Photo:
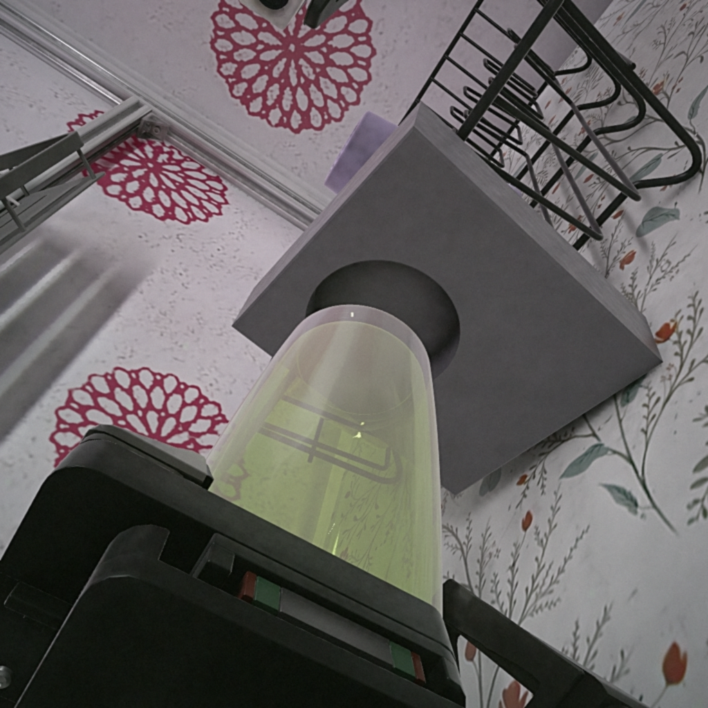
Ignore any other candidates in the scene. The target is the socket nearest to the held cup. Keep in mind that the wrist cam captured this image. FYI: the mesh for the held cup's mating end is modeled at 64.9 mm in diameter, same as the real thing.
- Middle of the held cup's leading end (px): [357, 365]
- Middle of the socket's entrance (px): [381, 330]
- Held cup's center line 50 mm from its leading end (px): [335, 448]
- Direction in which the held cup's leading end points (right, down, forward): [0.16, -0.57, 0.81]
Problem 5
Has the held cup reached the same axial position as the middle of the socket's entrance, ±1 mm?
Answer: No
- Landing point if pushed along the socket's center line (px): [367, 328]
